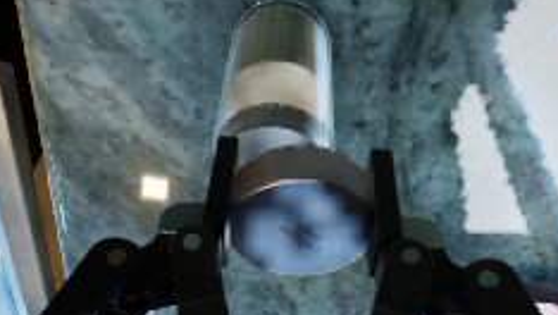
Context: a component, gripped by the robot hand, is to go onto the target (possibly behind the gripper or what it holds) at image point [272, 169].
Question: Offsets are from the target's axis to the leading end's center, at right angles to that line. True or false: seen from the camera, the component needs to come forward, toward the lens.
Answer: False
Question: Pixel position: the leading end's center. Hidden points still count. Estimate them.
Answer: (300, 197)
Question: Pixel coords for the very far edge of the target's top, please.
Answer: (271, 208)
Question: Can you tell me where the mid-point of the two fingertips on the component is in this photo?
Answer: (302, 156)
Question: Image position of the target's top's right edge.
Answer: (330, 172)
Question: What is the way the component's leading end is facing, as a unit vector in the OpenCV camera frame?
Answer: [0.04, -0.72, 0.69]
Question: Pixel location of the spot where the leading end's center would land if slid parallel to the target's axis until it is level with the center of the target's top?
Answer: (301, 157)
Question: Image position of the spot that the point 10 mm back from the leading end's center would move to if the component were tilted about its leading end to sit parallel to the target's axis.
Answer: (299, 221)
